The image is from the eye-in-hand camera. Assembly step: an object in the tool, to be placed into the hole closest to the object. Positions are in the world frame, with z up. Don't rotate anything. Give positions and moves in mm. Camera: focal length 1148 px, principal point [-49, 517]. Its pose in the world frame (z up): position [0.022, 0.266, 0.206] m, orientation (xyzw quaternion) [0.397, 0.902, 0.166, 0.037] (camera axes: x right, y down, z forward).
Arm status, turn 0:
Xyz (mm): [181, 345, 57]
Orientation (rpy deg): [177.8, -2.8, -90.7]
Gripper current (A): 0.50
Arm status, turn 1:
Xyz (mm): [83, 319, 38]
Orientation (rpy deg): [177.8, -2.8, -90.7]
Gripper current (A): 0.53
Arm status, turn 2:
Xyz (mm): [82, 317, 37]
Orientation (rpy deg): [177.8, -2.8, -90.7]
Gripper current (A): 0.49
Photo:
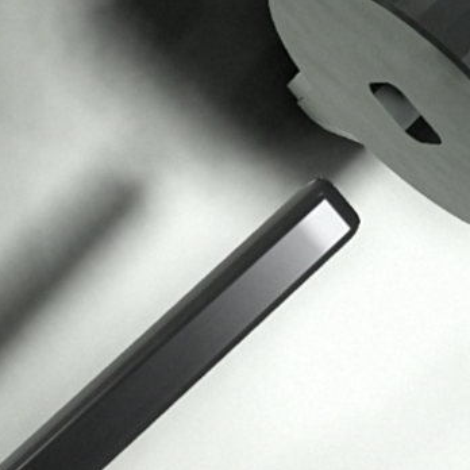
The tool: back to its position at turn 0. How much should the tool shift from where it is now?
[99, 28, 20]

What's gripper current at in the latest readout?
0.49 A

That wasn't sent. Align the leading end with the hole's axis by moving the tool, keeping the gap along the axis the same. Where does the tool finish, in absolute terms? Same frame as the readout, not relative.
[82, 315, 35]
